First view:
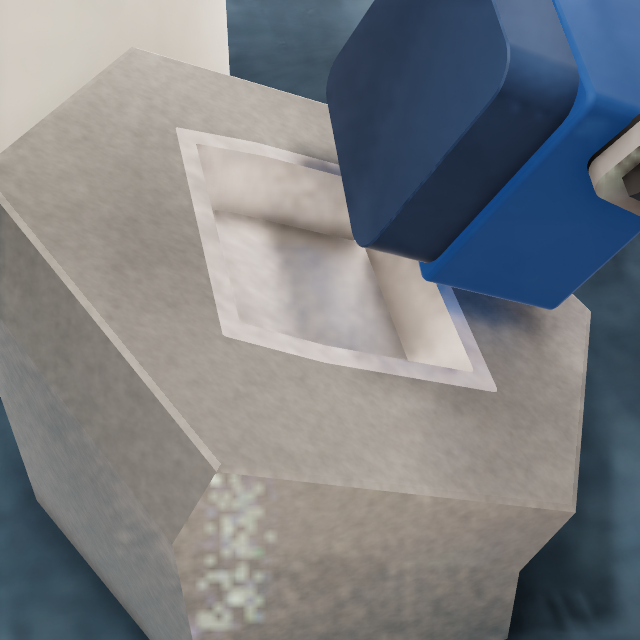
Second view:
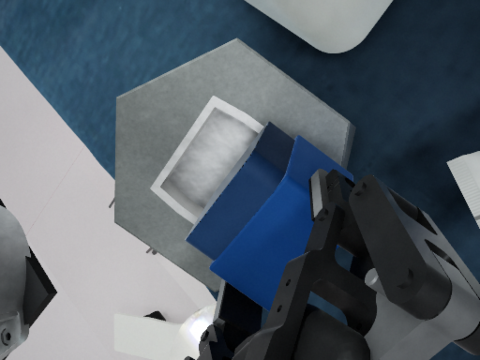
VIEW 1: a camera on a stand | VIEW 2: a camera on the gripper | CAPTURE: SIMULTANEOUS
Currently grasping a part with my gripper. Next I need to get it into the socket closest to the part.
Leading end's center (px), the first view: [432, 191]
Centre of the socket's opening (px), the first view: [329, 250]
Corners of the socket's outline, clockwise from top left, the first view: [194, 137], [394, 190], [474, 372], [241, 330]
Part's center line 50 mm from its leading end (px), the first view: [554, 48]
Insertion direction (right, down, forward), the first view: [-0.43, 0.70, 0.57]
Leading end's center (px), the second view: [279, 185]
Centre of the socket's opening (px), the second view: [224, 175]
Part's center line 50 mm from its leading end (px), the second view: [266, 227]
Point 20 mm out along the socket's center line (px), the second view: [220, 183]
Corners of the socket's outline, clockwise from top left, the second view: [217, 103], [295, 160], [232, 242], [157, 189]
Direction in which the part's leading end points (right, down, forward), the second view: [0.21, -0.40, 0.89]
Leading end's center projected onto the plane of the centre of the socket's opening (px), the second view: [279, 180]
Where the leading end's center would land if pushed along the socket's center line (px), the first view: [410, 227]
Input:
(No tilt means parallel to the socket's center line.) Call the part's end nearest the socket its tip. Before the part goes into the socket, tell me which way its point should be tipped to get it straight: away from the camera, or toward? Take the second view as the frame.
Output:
Away
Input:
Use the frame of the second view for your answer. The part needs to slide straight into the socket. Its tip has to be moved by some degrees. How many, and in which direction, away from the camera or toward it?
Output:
10 degrees, away from the camera.
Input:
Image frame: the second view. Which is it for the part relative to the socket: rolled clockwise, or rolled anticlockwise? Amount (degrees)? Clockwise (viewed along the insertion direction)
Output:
0°
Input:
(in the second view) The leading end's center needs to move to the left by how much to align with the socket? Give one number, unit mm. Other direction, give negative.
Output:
33.2
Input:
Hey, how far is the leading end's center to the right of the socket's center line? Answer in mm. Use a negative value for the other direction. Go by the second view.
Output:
33.2
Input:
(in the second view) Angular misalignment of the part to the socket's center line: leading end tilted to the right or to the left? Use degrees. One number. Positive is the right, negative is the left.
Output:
3
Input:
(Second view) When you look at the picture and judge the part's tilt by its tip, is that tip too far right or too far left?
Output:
The tip is too far right.
